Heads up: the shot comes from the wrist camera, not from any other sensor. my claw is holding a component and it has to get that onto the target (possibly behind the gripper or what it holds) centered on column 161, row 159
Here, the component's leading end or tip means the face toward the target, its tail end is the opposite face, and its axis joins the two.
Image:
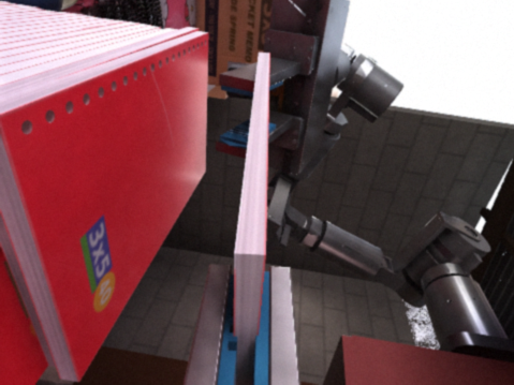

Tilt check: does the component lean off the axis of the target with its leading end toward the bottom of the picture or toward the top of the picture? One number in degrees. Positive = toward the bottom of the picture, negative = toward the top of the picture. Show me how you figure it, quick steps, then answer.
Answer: Leading end at (248, 198)
10 mm back along its center line: (272, 199)
If it were straight, that would be at (272, 201)
The difference has a component of 2.5 px toward the top of the picture
At about 2.46 px/mm, that's 2.5 / 2.46 = 1.0 mm
Its tail end leans asin(1.0 / 10) = 6° that way, so its leading end points toward the bottom of the picture
Final answer: 6

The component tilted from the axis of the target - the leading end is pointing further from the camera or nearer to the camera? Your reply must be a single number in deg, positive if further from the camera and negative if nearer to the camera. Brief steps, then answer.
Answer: If it were straight, the component would be seen about 85° from end-on
It's seen about 89° from end-on
Its tail end leans 89 - 85 = 4° further from the camera, so its leading end points nearer to the camera
Final answer: -4

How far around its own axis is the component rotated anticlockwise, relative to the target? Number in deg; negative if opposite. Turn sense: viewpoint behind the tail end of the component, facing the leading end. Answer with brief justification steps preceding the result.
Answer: Across its leading end, its midline runs from (245, 262) to (252, 105)
Matched to the target, that would run from (245, 269) to (252, 101)
So it's rolled about 6° anticlockwise
Final answer: 6

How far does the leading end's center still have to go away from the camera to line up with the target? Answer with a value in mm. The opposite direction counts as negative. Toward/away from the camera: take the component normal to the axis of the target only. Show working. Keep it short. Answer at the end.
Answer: Leading end at (248, 198), target at (161, 159)
Gap along the axis ≈ 35.6 mm
Pushed straight on, it lands at (162, 184)
Its miss has a component of 4.9 px further from the camera
Scale that way ≈ 0.91 px/mm
Offset = 4.9 / 0.91 = 5.4 mm
Final answer: -5.4

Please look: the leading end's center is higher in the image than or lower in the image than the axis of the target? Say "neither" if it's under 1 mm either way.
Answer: lower

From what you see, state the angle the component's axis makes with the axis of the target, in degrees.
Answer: 7
